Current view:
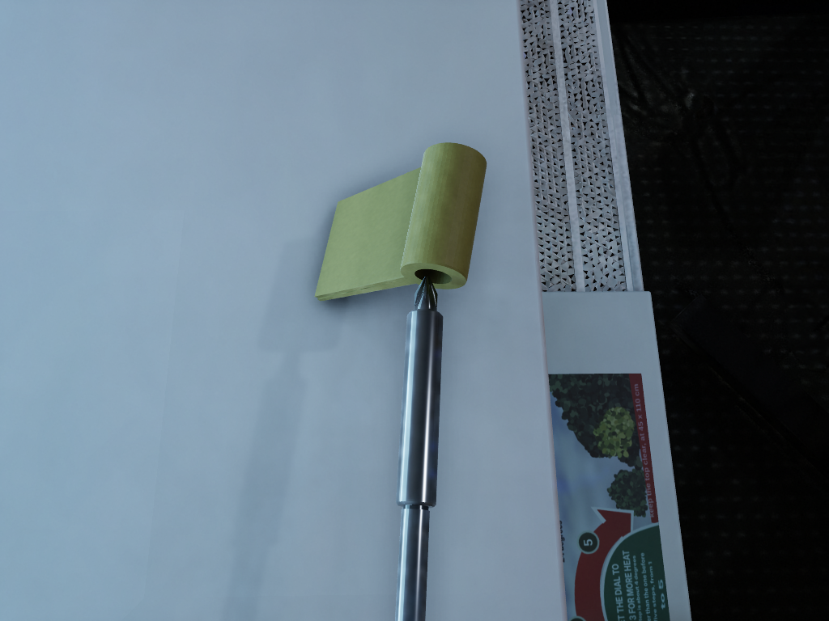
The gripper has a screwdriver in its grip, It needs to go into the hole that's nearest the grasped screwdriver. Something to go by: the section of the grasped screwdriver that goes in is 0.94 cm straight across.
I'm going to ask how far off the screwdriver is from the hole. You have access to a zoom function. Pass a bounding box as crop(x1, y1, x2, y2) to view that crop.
crop(340, 260, 500, 420)
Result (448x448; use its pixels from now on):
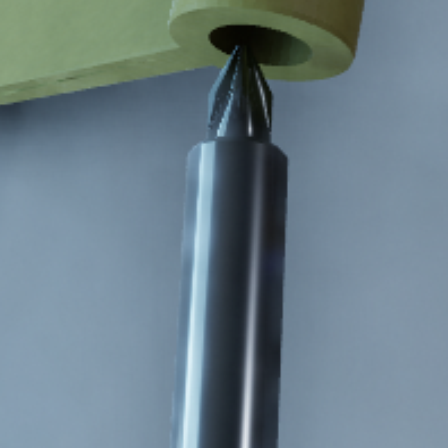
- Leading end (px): [243, 46]
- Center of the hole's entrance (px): [260, 45]
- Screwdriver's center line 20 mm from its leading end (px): [233, 245]
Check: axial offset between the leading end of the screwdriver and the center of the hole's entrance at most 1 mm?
Yes
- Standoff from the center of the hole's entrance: 0.2 mm
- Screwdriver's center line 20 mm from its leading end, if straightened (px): [205, 246]
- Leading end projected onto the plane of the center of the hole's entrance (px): [243, 44]
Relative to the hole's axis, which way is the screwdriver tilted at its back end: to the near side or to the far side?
Near side
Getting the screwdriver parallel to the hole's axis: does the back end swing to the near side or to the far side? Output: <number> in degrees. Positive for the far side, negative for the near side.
+5
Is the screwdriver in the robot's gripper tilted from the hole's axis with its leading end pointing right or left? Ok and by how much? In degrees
Left, 7°
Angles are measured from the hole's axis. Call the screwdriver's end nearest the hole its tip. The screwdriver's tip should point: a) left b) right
b
